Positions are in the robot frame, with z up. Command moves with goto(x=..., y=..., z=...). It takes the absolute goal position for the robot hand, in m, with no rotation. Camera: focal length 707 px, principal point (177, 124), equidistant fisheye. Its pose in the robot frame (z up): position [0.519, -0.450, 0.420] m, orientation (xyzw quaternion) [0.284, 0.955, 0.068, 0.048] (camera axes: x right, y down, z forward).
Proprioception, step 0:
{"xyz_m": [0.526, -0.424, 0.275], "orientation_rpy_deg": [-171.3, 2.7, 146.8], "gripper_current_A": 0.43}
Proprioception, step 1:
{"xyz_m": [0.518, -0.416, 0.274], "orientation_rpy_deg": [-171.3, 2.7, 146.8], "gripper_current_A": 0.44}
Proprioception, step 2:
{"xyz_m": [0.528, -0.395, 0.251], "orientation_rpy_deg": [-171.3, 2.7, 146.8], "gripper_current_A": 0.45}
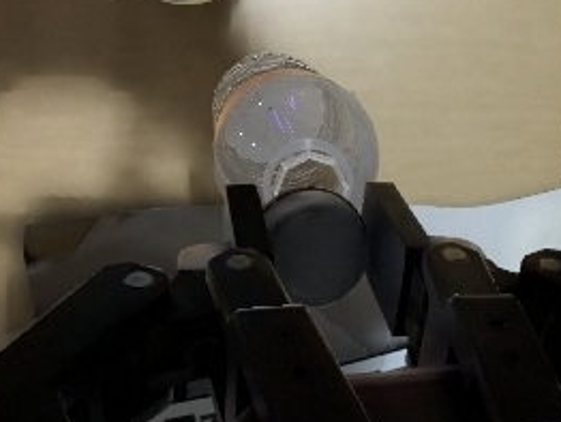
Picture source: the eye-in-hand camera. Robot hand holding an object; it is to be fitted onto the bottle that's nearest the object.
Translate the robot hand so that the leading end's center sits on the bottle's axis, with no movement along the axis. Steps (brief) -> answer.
Now at [0.528, -0.395, 0.251]
Move by [-0.007, 0.005, 0.000]
x: 0.528 - 0.007 = 0.521
y: -0.395 + 0.005 = -0.390
z: 0.251 + 0.000 = 0.251
Final answer: goto(x=0.521, y=-0.390, z=0.251)
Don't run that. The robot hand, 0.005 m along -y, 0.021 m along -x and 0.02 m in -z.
goto(x=0.507, y=-0.400, z=0.231)
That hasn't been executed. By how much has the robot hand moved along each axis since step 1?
[0.010, 0.021, -0.023]
